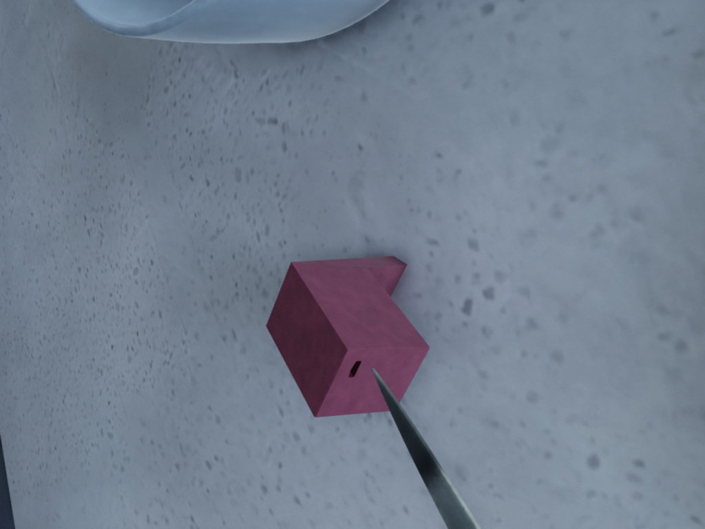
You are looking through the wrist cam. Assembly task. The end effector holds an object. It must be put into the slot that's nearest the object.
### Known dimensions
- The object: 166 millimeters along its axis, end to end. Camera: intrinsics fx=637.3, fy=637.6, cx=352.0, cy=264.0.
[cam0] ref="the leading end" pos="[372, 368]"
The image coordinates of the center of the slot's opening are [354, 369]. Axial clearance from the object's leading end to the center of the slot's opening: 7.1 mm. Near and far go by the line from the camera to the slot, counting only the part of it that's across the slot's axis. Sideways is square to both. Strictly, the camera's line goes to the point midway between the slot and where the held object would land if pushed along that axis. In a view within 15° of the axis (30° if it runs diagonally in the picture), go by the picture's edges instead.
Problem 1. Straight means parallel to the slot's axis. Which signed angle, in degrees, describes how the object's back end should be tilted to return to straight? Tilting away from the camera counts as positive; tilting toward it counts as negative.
+3°

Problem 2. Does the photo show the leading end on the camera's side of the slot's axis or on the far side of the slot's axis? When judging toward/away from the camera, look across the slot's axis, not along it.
camera's side

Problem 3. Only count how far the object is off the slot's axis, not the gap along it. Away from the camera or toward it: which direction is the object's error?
Toward the camera.

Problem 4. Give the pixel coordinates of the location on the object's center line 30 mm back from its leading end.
[432, 476]

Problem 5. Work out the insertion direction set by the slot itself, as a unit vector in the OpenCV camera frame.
[-0.43, -0.57, 0.70]

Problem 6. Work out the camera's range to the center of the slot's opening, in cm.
15.6 cm

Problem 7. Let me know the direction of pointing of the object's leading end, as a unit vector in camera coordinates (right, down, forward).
[-0.36, -0.58, 0.73]
